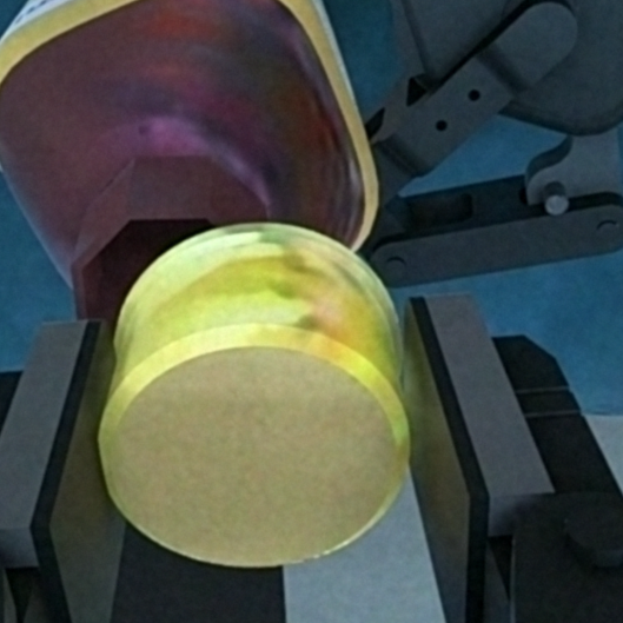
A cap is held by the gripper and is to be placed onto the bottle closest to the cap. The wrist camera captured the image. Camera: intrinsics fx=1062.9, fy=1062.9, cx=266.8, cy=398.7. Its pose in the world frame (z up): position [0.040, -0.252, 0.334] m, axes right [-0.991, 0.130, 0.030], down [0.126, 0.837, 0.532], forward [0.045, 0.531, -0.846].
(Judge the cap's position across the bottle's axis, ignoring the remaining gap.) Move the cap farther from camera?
Yes

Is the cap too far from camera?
No

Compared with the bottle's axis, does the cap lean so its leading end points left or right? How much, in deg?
Right, 1°

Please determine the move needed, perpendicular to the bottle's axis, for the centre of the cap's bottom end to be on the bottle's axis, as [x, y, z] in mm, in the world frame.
[10.9, 0.5, 0.0]

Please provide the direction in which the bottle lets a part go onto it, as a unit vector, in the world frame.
[0.00, 0.00, -1.00]

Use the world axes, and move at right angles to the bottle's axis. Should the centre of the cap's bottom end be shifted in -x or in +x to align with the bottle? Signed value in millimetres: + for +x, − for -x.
11

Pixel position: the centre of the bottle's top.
[173, 301]

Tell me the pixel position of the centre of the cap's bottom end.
[258, 349]

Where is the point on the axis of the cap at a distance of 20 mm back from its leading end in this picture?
[259, 449]

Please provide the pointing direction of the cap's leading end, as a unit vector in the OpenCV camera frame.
[-0.01, -0.55, 0.84]

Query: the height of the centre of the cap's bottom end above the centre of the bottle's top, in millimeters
17 mm

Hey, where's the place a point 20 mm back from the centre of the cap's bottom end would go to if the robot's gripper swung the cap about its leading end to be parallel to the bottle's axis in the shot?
[262, 446]

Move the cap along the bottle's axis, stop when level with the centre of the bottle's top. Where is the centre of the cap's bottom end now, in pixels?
[255, 287]
